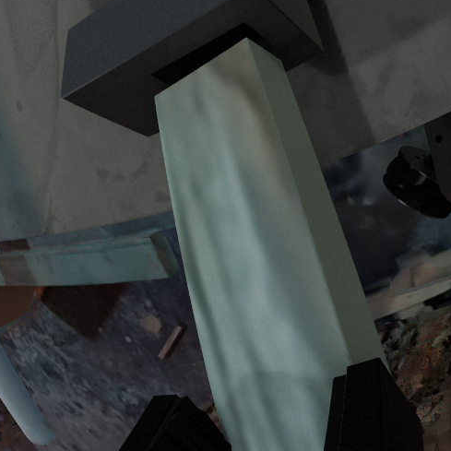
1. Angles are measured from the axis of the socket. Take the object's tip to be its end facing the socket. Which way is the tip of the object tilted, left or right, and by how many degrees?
Left, 5 degrees
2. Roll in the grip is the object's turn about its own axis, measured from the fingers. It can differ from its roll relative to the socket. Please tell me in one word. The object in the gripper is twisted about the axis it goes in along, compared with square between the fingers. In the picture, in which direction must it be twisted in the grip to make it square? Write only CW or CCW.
CW
